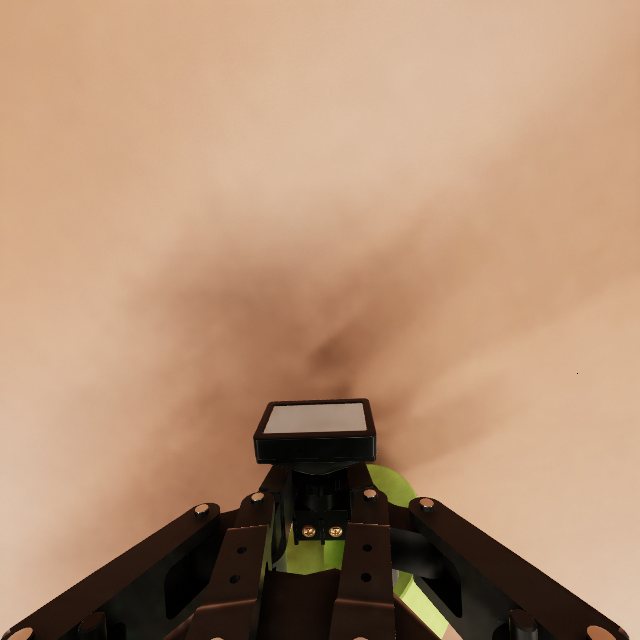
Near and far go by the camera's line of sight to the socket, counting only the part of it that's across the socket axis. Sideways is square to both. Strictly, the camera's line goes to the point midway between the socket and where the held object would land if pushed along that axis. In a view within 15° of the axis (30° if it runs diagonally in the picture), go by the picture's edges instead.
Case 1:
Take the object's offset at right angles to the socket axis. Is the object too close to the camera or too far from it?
Too far

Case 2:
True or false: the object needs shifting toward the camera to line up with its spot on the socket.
True

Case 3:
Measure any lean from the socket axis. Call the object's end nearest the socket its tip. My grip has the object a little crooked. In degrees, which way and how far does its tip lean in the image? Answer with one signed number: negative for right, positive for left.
27°

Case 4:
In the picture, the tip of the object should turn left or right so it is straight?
right

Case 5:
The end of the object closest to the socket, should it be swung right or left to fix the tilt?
It should be swung right.

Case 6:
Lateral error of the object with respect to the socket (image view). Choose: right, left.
Left
